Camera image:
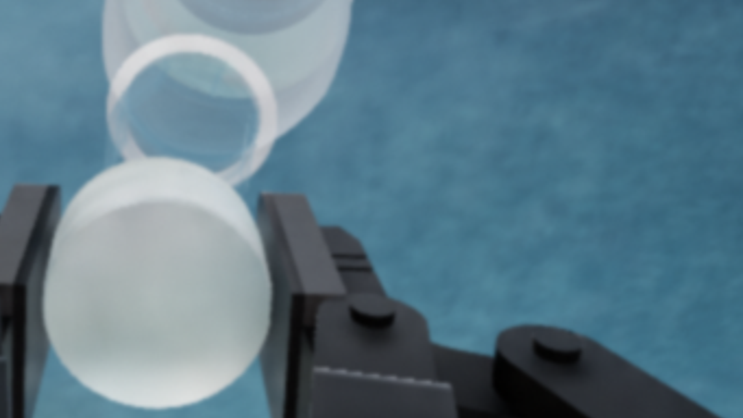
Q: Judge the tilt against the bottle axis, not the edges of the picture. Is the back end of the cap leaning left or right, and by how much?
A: Right, 8°

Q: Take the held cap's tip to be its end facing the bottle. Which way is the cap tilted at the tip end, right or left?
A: Left

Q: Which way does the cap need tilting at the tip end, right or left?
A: Right

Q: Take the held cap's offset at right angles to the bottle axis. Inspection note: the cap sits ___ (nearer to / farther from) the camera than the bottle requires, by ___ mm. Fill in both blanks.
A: Farther from, 8 mm

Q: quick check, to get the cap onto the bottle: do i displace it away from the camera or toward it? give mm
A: toward the camera, 8 mm

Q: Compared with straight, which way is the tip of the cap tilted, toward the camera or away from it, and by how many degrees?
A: Away from the camera, 6°

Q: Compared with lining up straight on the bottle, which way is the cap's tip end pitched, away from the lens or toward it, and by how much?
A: Away from the lens, 6°
